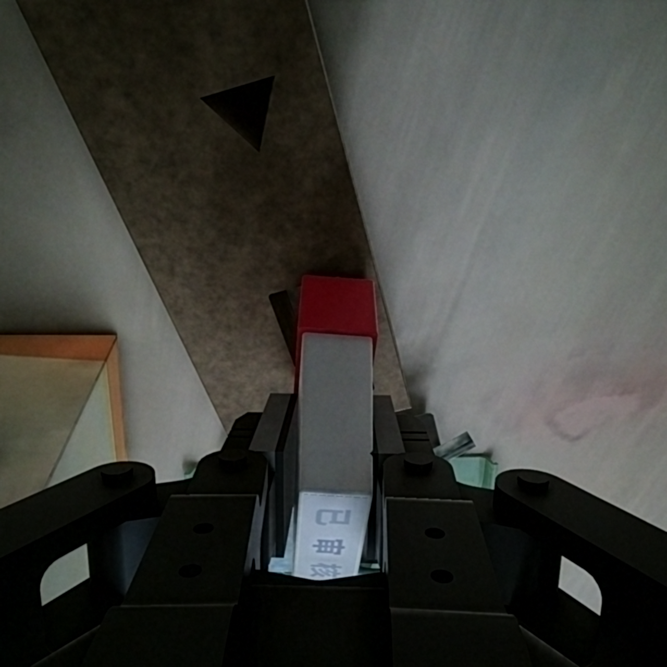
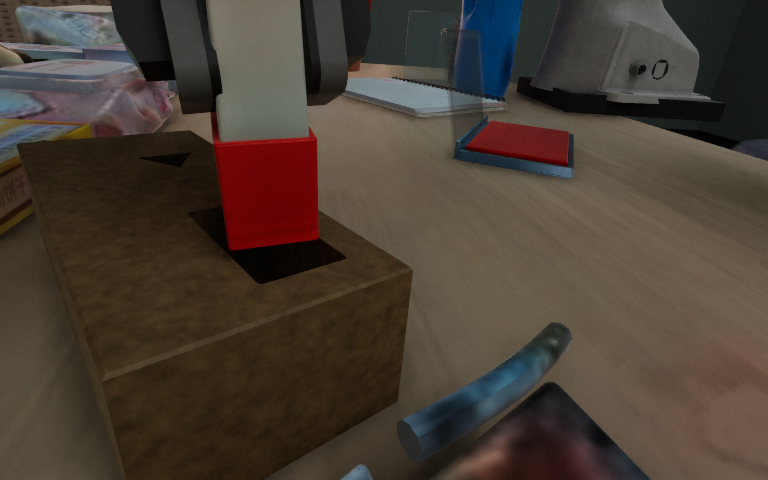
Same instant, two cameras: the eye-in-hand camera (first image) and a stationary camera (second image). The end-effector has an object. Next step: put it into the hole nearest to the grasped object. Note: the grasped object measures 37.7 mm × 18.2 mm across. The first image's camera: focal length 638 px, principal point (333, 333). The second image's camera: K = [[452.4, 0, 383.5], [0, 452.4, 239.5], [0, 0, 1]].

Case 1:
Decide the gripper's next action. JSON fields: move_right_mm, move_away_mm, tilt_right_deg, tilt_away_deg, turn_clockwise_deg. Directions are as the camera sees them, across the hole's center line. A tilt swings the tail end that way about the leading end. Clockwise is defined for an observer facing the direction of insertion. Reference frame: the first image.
{"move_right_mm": -2.4, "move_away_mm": 6.0, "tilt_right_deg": 4, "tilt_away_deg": -5, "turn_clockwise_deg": -20}

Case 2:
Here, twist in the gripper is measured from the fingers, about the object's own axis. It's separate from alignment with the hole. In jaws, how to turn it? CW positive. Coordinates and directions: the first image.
-4°

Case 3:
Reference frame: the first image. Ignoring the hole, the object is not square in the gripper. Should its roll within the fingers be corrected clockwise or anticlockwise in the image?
Anticlockwise
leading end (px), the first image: (332, 335)
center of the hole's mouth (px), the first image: (324, 345)
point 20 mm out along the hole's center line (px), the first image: (327, 389)
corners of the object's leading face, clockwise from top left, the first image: (302, 274), (374, 279), (358, 388), (295, 384)
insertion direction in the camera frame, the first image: [-0.05, -0.54, 0.84]
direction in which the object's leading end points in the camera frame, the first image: [0.01, -0.62, 0.79]
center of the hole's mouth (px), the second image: (261, 233)
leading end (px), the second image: (264, 204)
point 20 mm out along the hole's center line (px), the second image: (257, 146)
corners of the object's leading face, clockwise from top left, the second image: (220, 175), (290, 170), (319, 240), (228, 251)
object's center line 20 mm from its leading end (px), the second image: (257, 120)
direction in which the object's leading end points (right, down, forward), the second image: [-0.06, 0.85, 0.52]
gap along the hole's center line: 4.6 mm
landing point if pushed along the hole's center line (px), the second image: (265, 222)
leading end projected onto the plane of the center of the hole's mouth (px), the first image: (331, 326)
